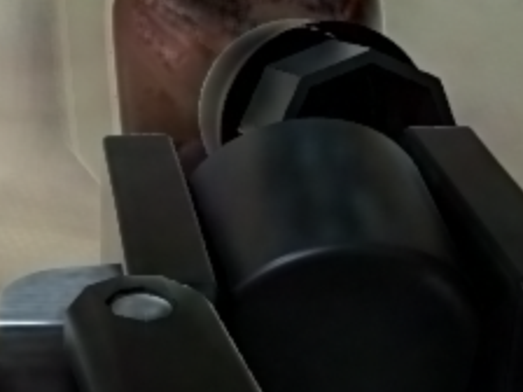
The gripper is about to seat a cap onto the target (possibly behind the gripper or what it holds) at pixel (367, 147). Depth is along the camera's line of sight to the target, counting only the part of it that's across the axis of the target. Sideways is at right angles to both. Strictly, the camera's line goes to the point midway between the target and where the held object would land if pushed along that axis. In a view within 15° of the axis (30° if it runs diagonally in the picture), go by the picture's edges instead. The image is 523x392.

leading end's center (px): [297, 224]
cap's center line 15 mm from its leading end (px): [328, 324]
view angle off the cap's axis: 40 degrees
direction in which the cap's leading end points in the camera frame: [-0.03, -0.59, 0.81]
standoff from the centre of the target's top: 14.7 mm
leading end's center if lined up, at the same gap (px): [411, 166]
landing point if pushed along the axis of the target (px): [262, 199]
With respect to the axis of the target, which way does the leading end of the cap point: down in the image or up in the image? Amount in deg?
25 degrees up
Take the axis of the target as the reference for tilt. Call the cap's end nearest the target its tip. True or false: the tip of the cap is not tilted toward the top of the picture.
False
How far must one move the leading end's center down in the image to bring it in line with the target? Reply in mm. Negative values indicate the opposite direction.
-10.6
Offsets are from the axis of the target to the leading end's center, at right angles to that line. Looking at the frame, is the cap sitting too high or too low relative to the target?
Too low
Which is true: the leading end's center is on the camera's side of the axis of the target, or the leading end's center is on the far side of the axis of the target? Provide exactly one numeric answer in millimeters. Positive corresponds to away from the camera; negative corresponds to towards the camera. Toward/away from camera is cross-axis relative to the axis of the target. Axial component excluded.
-7.2
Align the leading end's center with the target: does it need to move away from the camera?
yes
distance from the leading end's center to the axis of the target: 12.8 mm
